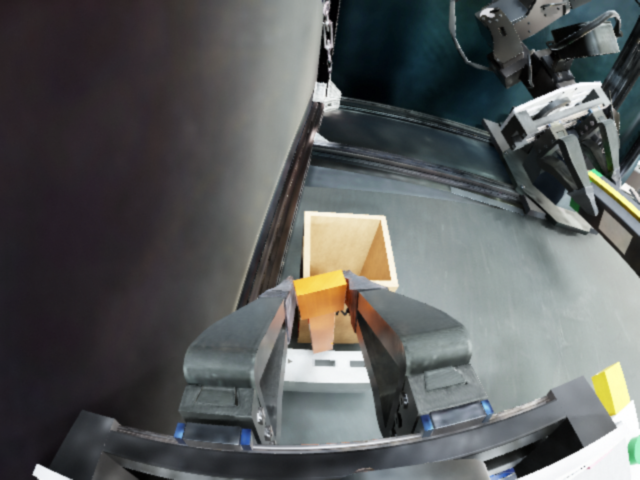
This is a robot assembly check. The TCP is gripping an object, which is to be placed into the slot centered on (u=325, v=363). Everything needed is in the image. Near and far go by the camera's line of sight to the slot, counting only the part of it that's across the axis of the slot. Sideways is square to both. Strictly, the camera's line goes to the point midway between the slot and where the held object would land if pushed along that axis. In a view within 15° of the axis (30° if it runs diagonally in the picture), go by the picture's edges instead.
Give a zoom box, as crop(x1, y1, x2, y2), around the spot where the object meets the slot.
crop(280, 290, 380, 390)
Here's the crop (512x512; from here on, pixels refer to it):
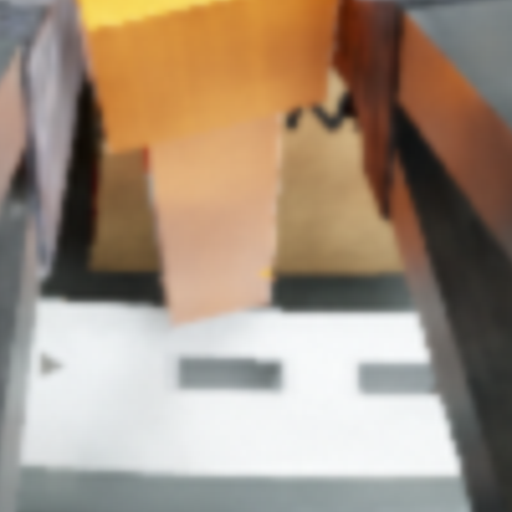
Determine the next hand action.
Swing the object's top 6 deg right, pivoting on its lower end. Turn it 16 deg clockwise, as seen from its top. Shift the object 5 mm right and 8 mm towards the camera. Then guide it straight in.
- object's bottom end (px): (218, 302)
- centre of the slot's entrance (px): (230, 374)
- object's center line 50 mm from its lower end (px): (212, 164)
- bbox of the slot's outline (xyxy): [176, 356, 284, 392]
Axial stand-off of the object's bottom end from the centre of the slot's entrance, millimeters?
Can't tell exactly from this far: roughly 0 to 20 mm. A closer look would help.
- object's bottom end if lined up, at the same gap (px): (233, 368)
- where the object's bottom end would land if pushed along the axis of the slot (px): (215, 310)
